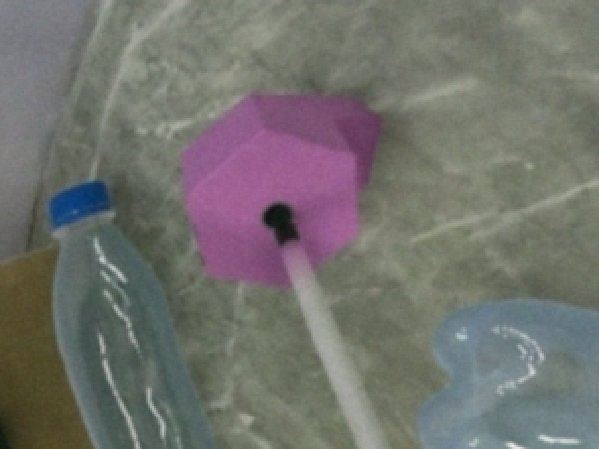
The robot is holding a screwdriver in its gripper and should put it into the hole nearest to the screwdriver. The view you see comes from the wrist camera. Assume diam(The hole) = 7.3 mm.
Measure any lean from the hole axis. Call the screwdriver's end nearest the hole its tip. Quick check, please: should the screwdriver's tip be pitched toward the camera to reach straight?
No
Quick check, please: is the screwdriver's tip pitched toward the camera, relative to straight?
Yes
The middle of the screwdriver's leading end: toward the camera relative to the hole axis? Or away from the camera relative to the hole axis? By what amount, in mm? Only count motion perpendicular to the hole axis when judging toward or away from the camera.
away, 2 mm
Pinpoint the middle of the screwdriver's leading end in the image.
[281, 221]
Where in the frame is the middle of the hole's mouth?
[277, 216]
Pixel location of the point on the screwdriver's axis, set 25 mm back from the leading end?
[304, 282]
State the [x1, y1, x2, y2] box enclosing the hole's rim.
[263, 203, 291, 228]
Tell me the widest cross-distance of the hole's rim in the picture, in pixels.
28 px
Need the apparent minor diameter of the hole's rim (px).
23 px
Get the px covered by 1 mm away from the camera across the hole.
3.2
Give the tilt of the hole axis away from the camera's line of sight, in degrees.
32°
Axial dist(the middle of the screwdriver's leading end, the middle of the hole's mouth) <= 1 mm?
yes
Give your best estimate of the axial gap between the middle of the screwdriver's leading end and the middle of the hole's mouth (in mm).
0 mm
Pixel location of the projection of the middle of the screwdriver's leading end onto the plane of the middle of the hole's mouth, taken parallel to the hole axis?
[281, 221]
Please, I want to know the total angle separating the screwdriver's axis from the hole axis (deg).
5°
